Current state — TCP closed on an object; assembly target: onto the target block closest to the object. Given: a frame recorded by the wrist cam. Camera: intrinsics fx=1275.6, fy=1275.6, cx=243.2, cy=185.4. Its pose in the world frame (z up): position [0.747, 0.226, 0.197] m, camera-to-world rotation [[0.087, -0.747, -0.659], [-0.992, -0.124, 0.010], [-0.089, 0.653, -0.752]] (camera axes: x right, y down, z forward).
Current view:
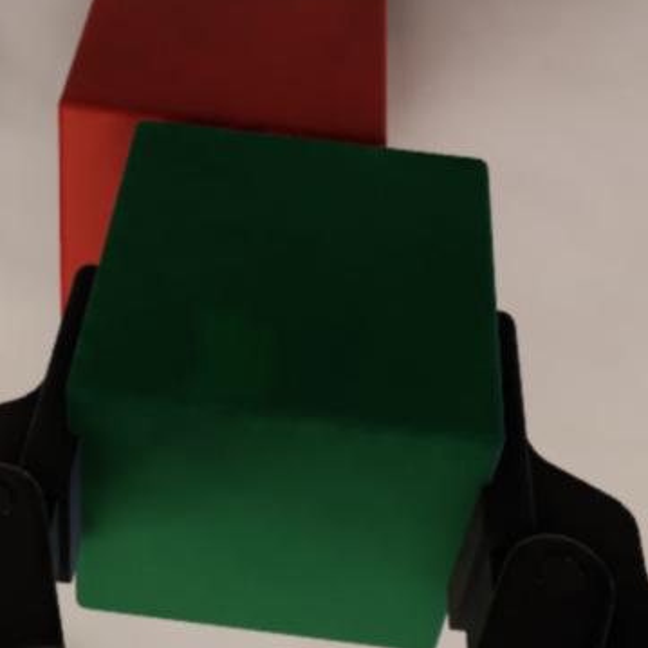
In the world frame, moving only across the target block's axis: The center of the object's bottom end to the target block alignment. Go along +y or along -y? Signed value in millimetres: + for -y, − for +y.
-13.7
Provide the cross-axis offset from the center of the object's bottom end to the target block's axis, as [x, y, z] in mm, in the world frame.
[-5.7, 13.7, 0.0]
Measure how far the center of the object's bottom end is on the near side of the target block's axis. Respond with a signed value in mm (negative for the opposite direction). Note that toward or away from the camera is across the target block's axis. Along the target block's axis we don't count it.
5.6
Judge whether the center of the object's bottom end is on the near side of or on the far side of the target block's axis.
Near side
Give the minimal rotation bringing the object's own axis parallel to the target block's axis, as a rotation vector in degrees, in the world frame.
[1, 1, 0]
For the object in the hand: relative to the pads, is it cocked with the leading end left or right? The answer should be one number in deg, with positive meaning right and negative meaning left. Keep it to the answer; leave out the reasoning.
0
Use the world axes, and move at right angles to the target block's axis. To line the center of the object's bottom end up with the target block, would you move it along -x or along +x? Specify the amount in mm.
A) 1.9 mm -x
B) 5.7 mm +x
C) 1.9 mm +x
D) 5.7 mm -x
D
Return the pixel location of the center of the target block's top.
x=210, y=243
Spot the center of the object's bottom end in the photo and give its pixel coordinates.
x=296, y=255
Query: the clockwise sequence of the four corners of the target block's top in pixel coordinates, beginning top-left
x=55, y=101, x=389, y=143, x=342, y=363, x=58, y=328
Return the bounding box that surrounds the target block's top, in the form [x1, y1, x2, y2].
[55, 101, 389, 363]
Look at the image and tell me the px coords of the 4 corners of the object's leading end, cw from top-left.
x=136, y=114, x=489, y=155, x=433, y=377, x=134, y=340
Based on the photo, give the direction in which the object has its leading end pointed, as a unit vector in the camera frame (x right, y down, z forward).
[0.10, -0.66, 0.74]
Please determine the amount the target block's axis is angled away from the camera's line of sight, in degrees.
44
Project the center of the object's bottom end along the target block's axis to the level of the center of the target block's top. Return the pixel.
x=298, y=227
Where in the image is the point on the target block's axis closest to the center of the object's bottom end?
x=206, y=270
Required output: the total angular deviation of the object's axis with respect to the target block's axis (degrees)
1
